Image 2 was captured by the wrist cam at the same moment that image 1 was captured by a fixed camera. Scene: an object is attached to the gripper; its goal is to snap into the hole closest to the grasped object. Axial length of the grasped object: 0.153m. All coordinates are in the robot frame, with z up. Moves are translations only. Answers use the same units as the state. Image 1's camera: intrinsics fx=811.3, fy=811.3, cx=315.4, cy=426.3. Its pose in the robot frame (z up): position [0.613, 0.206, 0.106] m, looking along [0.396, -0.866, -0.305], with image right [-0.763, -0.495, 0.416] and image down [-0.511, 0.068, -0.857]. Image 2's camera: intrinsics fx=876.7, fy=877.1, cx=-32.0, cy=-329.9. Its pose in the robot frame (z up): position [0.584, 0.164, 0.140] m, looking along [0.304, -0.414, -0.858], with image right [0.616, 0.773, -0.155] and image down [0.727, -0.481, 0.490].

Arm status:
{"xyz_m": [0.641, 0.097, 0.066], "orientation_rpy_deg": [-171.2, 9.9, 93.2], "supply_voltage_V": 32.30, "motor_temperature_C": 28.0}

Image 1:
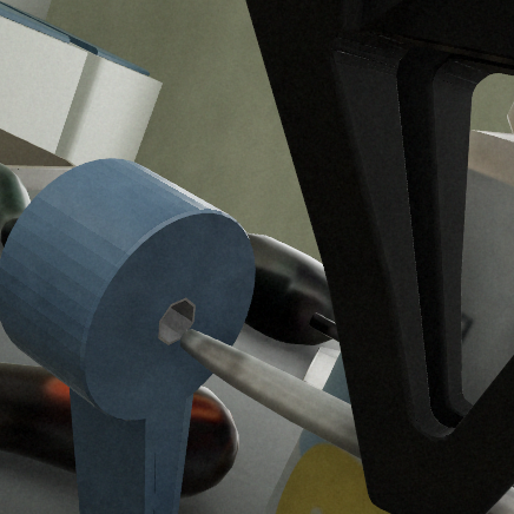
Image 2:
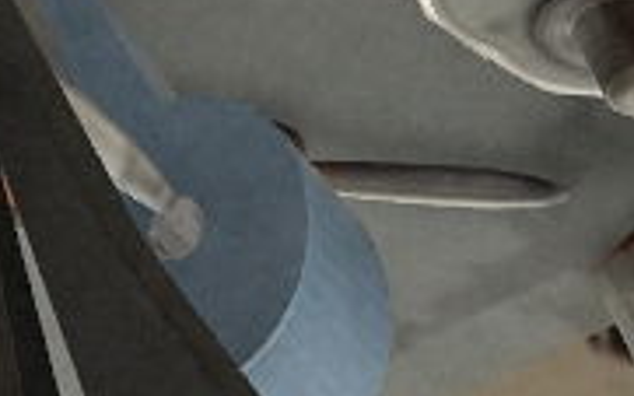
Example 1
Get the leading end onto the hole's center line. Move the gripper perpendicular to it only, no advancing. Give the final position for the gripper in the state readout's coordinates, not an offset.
[0.641, 0.096, 0.067]
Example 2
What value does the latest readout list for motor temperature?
28.0 C
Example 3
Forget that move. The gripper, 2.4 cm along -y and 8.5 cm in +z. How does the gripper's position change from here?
[0.000, -0.024, 0.085]
